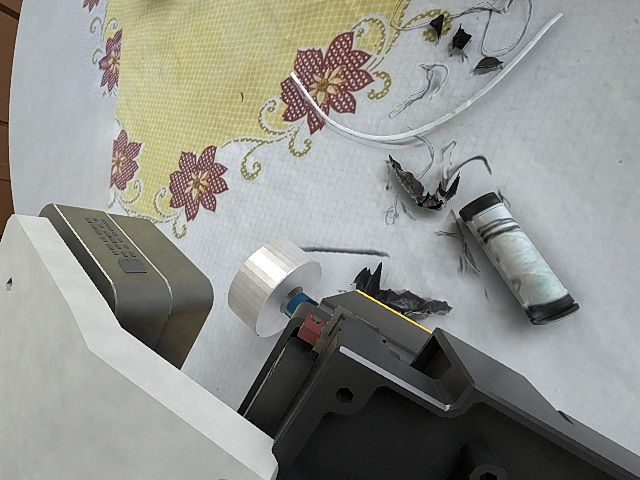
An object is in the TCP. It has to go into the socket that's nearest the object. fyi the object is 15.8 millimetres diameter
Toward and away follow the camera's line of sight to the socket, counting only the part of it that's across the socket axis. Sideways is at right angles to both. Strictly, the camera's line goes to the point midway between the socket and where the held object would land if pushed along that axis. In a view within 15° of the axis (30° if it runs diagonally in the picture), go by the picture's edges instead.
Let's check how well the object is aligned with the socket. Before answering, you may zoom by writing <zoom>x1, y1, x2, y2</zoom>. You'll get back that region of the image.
<zoom>220, 260, 320, 360</zoom>
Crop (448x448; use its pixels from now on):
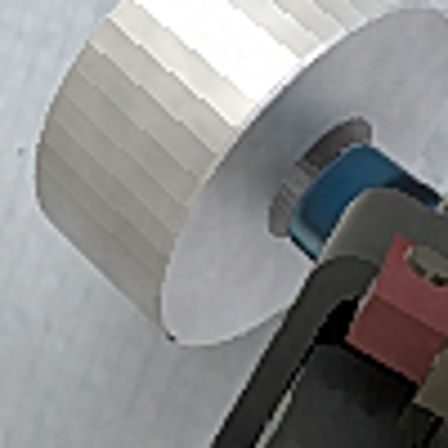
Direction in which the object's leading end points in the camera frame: [-0.74, -0.52, 0.43]
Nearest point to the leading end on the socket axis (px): (326, 182)
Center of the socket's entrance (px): (321, 177)
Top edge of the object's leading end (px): (372, 144)
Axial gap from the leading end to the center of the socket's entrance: 0.9 mm
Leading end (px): (332, 192)
